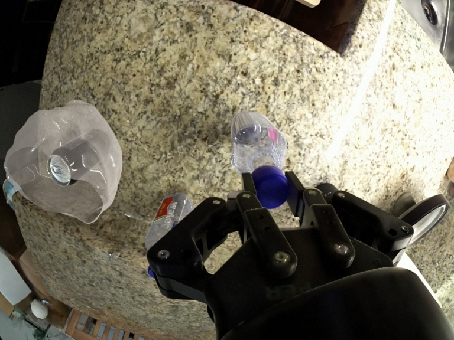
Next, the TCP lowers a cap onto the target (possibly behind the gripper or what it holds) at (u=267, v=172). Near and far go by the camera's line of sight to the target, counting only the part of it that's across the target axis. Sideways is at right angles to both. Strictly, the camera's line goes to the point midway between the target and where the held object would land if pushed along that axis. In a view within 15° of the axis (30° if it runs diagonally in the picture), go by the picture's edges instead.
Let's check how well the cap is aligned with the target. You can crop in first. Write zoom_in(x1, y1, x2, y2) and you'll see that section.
zoom_in(230, 120, 330, 220)
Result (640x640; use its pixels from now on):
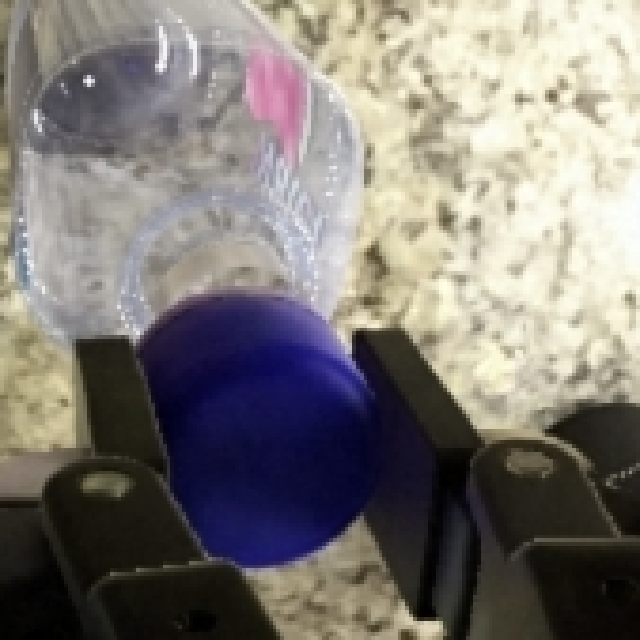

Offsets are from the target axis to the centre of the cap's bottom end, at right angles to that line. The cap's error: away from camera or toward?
Toward the camera.

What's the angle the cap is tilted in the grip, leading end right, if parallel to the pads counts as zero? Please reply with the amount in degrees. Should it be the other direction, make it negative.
0

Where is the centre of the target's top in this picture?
(238, 334)

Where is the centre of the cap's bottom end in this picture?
(235, 395)

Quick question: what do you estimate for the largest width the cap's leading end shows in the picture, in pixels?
235

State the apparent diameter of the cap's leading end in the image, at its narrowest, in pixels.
210

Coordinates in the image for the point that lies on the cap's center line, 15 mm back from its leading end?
(256, 444)

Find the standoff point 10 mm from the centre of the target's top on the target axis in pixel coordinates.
(250, 365)

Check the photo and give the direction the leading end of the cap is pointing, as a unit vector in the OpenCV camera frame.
[0.00, -0.35, 0.94]

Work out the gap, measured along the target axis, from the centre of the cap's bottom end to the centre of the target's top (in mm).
23.5

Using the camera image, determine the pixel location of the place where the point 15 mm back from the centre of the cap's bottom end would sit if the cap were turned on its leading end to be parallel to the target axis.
(256, 453)

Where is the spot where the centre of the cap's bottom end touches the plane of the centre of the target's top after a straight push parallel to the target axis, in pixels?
(207, 319)
